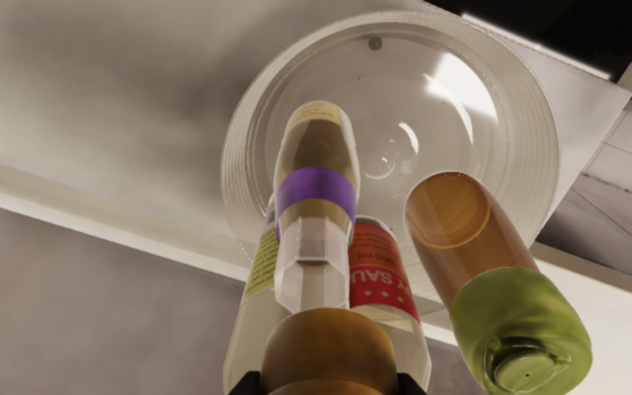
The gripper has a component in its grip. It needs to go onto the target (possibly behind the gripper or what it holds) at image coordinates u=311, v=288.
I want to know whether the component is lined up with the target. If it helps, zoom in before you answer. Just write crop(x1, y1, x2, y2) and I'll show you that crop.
crop(140, 75, 460, 395)
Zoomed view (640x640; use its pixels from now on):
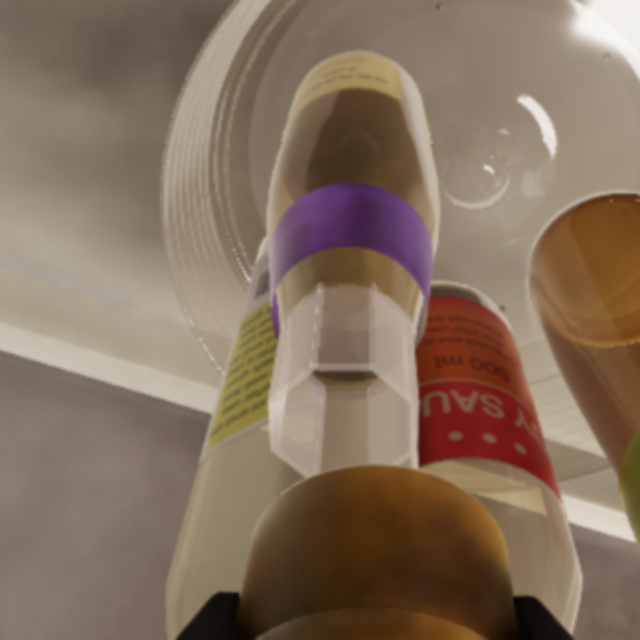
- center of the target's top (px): [343, 426]
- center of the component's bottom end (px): [377, 554]
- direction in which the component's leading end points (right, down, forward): [0.04, -0.51, 0.86]
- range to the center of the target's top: 15.3 cm
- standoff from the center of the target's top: 37.9 mm
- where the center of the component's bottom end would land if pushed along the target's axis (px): [376, 388]
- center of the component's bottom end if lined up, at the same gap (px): [335, 598]
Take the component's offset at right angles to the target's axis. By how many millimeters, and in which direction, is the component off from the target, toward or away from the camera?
8.3 mm toward the camera
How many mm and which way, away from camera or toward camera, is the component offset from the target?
8.3 mm toward the camera.
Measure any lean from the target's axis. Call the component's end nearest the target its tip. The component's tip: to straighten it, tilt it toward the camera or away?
Away, by 5°.
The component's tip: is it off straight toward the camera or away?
Toward, by 5°.
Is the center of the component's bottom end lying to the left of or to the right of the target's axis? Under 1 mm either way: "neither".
right
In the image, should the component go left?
Yes
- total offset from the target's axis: 10.0 mm
